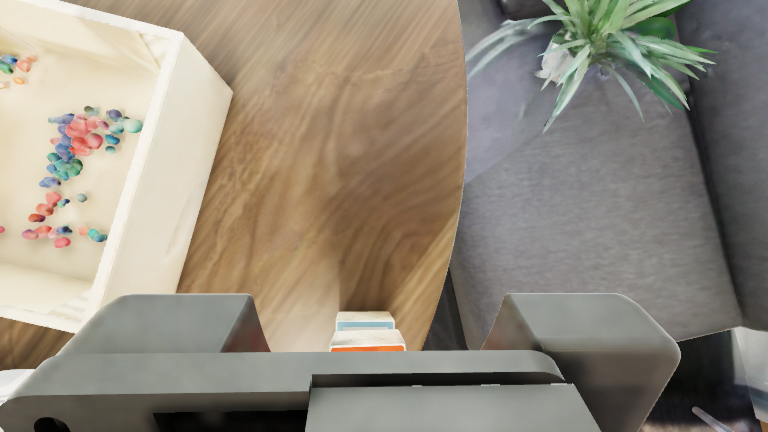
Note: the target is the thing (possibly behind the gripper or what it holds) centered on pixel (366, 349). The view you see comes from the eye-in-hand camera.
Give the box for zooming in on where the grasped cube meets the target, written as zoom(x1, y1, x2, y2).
zoom(300, 270, 440, 410)
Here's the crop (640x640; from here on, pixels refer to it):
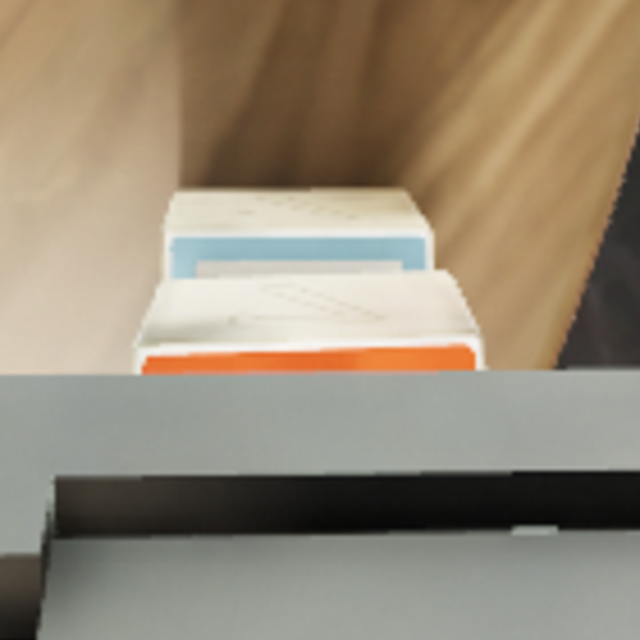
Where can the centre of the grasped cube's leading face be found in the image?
(309, 426)
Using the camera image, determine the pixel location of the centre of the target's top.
(302, 364)
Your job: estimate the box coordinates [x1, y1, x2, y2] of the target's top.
[169, 231, 435, 499]
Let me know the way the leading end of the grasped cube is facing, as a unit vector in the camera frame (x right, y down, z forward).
[-0.05, 0.08, 1.00]
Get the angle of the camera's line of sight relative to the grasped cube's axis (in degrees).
17
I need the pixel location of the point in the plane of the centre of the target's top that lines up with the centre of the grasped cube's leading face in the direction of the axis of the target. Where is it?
(307, 382)
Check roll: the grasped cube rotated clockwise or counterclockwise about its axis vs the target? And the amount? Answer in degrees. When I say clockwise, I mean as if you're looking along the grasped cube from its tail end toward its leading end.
1 degree counterclockwise
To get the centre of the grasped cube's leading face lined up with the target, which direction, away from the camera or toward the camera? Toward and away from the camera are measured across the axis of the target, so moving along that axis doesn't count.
Toward
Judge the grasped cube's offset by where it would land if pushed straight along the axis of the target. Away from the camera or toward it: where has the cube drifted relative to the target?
Away from it
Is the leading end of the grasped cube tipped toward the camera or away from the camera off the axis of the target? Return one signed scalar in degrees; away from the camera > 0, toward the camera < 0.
0
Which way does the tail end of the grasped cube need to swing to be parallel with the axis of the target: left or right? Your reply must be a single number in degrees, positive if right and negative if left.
0
